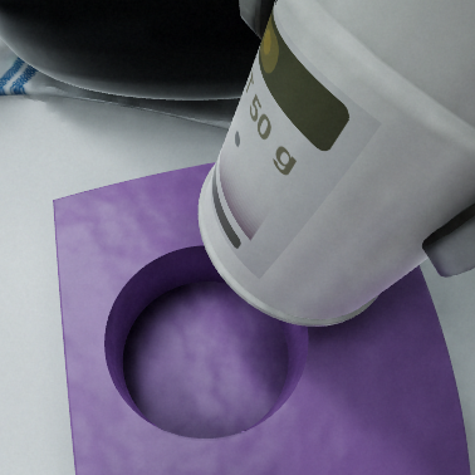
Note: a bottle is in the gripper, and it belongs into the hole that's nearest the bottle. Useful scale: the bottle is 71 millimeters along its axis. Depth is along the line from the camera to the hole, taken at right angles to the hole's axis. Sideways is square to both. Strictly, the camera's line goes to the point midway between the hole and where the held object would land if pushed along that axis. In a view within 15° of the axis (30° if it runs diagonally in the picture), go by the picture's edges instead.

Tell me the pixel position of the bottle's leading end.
[300, 225]
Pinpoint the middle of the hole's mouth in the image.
[206, 335]
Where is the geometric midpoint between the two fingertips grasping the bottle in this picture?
[376, 121]
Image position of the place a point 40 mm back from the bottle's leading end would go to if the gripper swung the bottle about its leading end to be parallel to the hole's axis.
[343, 76]
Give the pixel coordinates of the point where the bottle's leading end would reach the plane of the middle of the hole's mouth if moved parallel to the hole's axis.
[289, 254]
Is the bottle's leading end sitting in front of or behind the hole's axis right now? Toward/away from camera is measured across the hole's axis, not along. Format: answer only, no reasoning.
behind
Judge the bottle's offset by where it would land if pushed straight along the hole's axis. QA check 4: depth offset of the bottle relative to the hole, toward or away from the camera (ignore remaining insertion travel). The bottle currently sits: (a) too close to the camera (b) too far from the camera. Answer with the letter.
b
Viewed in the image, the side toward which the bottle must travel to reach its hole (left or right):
Left
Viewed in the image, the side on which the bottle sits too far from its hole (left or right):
Right
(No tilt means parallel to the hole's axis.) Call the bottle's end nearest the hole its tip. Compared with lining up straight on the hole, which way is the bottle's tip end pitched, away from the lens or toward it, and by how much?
Away from the lens, 3.1°
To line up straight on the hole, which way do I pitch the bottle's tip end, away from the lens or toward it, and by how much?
Toward the lens, 3.1°
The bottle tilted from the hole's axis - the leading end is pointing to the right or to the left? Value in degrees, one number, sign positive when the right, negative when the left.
-10.7
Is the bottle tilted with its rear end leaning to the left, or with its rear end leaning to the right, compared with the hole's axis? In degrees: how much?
right, 10.7°
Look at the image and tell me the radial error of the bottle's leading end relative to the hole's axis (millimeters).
30.1 mm
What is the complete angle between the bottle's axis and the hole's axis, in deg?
11.1°
